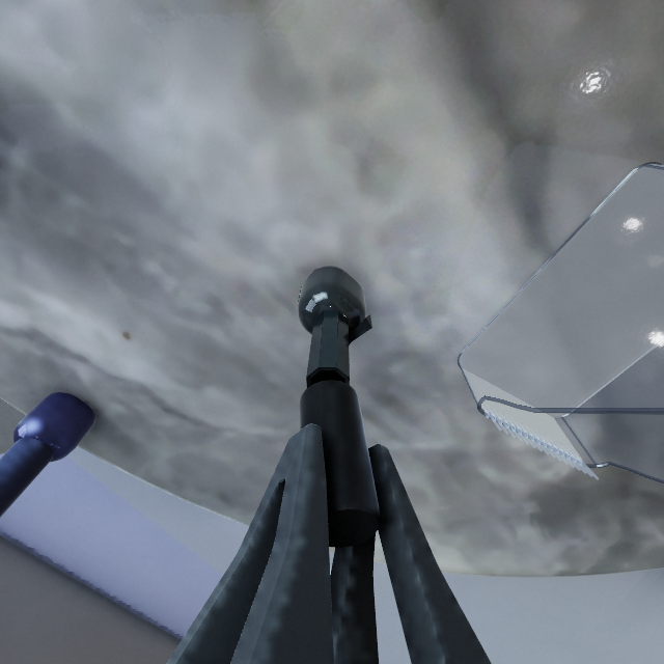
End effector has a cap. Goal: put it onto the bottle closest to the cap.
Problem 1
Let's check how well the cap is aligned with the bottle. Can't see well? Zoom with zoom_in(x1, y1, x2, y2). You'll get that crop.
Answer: zoom_in(160, 330, 440, 610)
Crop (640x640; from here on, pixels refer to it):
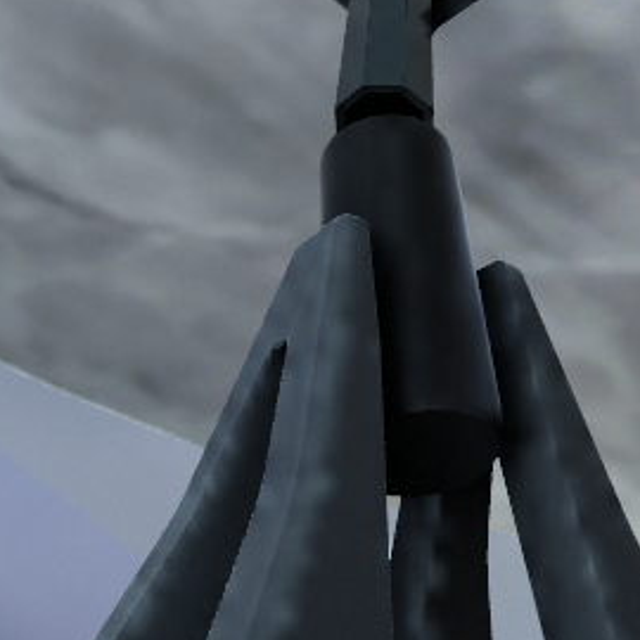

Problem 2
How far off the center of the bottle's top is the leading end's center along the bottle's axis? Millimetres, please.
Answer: 4 mm

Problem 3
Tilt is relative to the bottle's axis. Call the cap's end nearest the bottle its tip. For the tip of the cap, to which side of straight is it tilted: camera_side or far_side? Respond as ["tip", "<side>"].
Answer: ["tip", "camera_side"]

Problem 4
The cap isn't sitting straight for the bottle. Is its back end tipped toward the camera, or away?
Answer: Away

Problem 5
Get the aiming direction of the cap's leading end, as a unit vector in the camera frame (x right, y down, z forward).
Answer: [-0.10, -0.55, 0.83]

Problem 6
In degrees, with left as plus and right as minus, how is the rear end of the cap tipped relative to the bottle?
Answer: -7°

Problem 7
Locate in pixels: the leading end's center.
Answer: (386, 165)

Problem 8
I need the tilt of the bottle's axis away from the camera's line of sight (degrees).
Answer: 39°

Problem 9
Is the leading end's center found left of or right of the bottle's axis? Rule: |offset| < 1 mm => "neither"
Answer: neither

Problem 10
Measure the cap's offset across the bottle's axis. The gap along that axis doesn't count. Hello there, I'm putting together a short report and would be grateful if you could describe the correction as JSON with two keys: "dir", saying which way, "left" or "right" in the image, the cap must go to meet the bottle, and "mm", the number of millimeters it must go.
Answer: {"dir": "left", "mm": 1}

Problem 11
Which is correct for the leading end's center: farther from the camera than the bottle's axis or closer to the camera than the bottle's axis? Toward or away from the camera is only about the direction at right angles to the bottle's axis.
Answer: Farther

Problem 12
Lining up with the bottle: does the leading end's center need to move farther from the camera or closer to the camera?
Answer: Closer

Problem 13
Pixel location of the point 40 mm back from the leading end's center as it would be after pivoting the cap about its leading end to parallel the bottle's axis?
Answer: (373, 412)

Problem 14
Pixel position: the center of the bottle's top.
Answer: (384, 124)

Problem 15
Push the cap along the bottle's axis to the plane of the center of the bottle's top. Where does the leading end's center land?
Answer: (387, 147)

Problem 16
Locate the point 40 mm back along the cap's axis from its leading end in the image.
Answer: (417, 419)

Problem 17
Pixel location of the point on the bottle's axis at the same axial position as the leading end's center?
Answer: (383, 142)

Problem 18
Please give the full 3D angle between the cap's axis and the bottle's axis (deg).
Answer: 7°

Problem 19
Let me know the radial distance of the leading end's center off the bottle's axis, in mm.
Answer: 5 mm
